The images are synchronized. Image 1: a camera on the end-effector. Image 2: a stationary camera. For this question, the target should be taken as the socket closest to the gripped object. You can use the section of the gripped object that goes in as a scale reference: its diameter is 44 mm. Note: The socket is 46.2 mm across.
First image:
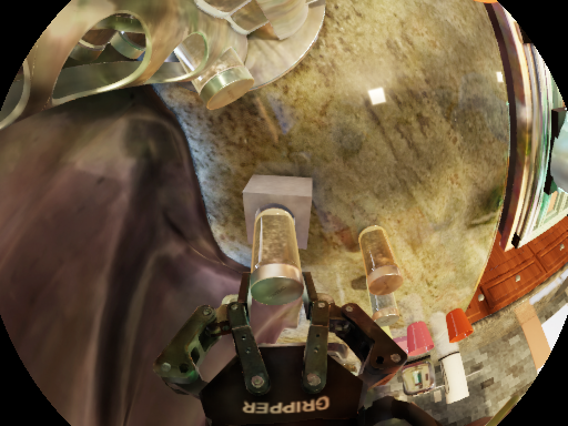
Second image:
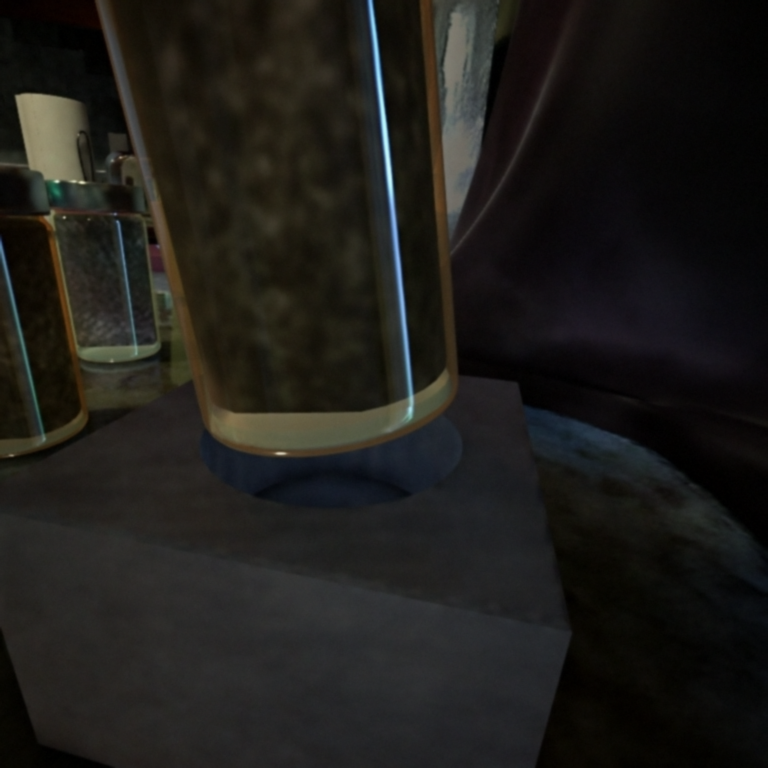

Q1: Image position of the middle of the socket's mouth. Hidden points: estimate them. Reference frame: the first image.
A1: [274, 220]
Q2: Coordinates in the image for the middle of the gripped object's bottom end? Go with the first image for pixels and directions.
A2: [274, 223]
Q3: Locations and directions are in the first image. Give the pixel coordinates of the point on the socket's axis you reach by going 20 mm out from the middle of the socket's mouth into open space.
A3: [271, 231]
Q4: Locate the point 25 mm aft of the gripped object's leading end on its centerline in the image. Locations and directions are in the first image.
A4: [274, 238]
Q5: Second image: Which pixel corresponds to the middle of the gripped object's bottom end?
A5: [336, 406]
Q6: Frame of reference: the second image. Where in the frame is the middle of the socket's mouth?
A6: [335, 430]
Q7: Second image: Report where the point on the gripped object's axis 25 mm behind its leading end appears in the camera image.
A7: [313, 263]
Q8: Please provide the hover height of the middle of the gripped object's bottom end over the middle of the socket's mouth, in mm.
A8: 5
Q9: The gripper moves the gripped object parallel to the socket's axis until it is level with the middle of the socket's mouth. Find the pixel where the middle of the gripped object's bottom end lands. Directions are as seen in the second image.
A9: [335, 430]
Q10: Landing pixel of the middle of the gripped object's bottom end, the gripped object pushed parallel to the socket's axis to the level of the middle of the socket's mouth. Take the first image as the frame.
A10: [274, 220]
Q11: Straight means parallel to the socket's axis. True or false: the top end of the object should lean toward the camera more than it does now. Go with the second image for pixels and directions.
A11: True
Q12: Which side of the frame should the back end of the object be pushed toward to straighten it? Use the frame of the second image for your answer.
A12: Right
